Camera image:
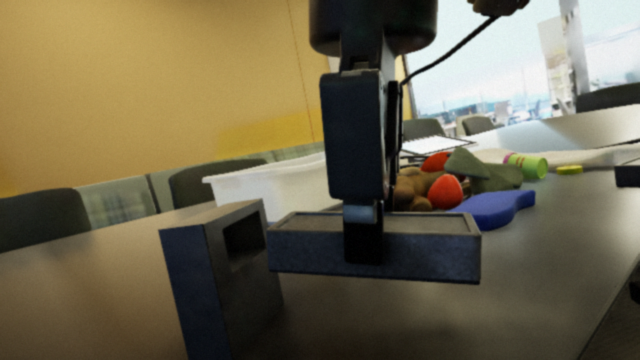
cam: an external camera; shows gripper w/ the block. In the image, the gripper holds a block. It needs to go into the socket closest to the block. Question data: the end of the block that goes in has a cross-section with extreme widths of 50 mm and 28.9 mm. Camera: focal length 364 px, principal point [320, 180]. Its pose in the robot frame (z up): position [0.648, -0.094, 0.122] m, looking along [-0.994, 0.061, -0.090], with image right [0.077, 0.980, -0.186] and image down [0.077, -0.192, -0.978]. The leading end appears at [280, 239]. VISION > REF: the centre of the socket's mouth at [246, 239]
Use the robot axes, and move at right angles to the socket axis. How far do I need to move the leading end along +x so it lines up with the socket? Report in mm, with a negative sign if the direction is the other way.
+0.5
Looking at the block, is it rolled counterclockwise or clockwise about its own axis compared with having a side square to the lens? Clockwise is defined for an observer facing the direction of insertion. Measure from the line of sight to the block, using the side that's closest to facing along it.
Counterclockwise
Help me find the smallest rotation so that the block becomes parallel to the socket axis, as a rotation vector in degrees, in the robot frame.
[7, -3, -2]
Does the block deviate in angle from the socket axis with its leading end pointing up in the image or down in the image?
Up
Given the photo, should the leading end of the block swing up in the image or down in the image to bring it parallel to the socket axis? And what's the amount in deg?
Down, 7°
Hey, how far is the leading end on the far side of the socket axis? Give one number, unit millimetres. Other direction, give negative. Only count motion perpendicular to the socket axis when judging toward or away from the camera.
+1.2
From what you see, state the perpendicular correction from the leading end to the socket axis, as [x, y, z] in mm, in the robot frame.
[0.5, -0.2, 2.8]
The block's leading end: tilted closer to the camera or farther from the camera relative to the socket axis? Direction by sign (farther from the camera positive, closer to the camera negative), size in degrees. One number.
-4
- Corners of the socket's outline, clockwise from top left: [221, 228], [258, 210], [266, 248], [231, 273]
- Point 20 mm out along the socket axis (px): [271, 236]
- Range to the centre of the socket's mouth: 26.8 cm
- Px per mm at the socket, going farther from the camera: 0.7
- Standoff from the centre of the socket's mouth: 26.0 mm
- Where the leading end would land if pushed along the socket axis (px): [247, 242]
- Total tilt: 8°
